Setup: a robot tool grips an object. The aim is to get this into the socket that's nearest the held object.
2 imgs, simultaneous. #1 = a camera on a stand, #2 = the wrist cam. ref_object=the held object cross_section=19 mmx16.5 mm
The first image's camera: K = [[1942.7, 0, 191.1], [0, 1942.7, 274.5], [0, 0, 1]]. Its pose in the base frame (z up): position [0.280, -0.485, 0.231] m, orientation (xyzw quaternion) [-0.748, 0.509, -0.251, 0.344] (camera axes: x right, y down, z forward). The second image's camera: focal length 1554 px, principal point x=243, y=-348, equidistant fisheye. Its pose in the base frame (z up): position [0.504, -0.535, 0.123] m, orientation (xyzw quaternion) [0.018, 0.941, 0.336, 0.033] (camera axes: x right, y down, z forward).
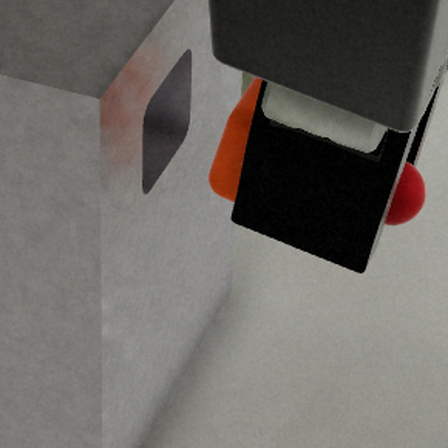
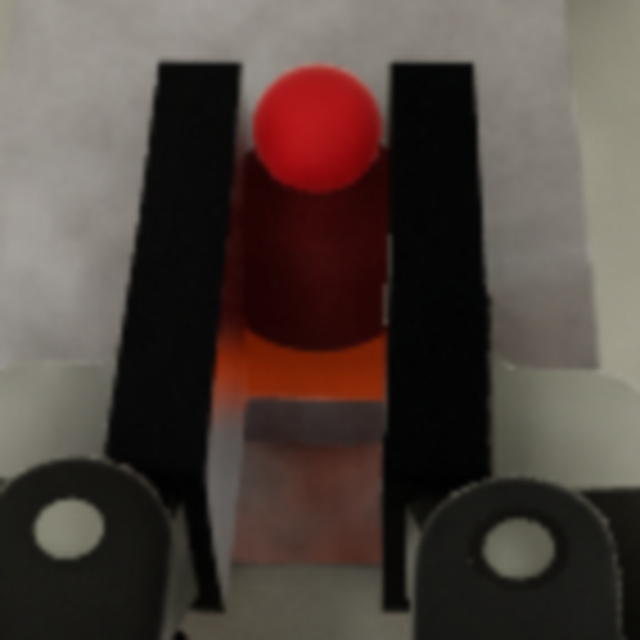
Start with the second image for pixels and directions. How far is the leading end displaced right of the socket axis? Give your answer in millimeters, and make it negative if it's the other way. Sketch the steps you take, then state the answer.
Leading end at x=320, y=339, socket at x=324, y=360
Gap along the axis ≈ 10.6 mm
Pushed straight in, it lands at x=321, y=387
Its miss has a component of 3.2 px left
Scale that way ≈ 10.83 px/mm
Offset = 3.2 / 10.83 = 0.3 mm
So: -0.3

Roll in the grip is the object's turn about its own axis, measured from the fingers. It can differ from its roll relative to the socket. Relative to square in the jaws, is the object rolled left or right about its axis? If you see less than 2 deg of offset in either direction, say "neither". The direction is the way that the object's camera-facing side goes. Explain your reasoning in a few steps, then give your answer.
Across its leading end, its midline runs from x=216, y=336 to x=425, y=341
Square in the fingers, that would run from x=216, y=337 to x=425, y=340
So it's rolled about 0°
So: neither

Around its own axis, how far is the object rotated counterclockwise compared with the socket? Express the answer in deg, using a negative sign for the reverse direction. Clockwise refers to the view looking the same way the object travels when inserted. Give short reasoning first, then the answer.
Across its leading end, its midline runs from x=216, y=336 to x=425, y=341
Matched to the socket, that would run from x=216, y=338 to x=425, y=339
So it's rolled about 1° clockwise
So: -1

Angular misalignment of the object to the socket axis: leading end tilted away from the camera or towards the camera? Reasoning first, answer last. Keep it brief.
If it were straight, the object would be seen about 25° from end-on
It's seen about 39° from end-on
Its back end leans 39 - 25 = 14° away from the camera, so its leading end points towards the camera
So: Towards

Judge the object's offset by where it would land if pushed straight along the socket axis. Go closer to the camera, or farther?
Farther.

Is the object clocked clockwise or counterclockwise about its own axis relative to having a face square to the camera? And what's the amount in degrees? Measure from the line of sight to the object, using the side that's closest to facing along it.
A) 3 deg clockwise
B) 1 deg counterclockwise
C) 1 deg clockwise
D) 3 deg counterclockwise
A
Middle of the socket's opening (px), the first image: x=167, y=120
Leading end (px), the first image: x=233, y=121
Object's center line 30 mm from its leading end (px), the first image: x=417, y=204
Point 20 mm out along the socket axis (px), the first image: x=291, y=151
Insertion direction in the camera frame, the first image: [-0.93, -0.25, 0.27]
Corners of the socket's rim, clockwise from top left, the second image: x=222, y=279, x=428, y=280, x=432, y=443, x=212, y=442
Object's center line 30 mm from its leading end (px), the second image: x=316, y=88
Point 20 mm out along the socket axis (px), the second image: x=323, y=262
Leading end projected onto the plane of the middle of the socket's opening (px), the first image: x=168, y=105
